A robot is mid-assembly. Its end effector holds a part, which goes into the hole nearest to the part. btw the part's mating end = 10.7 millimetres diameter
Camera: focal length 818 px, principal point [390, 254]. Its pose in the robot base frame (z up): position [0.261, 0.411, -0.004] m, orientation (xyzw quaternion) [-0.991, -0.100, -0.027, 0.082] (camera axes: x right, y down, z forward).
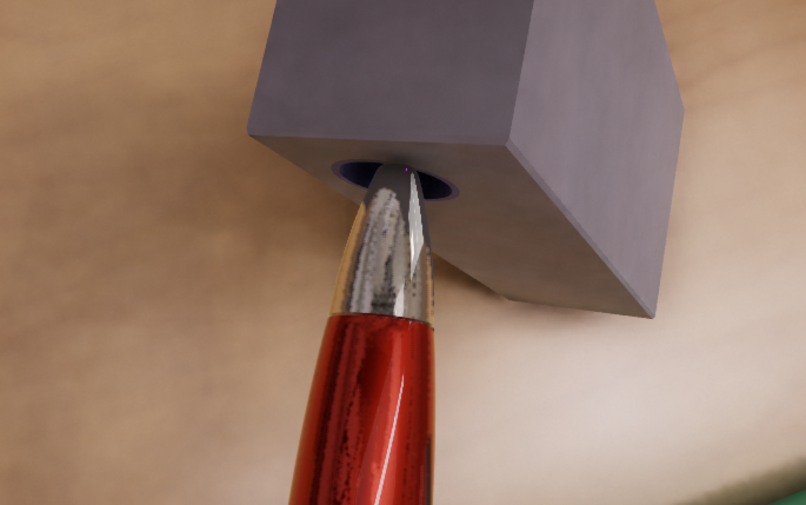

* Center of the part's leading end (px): [398, 167]
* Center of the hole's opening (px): [395, 181]
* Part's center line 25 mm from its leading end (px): [371, 430]
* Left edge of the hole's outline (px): [338, 169]
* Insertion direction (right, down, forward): [0.19, -0.97, 0.17]
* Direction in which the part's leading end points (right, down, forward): [0.10, -0.97, 0.20]
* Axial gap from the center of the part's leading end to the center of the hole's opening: 0.5 mm
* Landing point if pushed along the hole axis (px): [399, 162]
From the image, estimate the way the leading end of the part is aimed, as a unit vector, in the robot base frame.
[-0.09, 0.99, -0.04]
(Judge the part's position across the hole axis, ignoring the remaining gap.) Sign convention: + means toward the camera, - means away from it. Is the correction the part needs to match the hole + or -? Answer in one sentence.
The correction is -.
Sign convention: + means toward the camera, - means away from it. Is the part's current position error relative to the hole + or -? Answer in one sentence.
The error is +.
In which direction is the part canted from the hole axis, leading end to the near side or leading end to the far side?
Far side
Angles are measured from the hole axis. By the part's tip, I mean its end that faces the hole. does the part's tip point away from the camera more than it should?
yes
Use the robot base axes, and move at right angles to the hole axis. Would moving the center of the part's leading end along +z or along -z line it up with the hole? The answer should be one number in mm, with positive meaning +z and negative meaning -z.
-7.3
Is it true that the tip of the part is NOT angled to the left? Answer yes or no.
no
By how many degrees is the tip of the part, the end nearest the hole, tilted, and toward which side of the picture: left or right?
5° to the left
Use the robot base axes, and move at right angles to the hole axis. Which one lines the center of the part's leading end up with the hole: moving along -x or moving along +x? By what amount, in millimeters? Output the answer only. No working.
+x, 0.2 mm
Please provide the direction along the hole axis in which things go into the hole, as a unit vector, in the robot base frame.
[0.00, 1.00, 0.00]
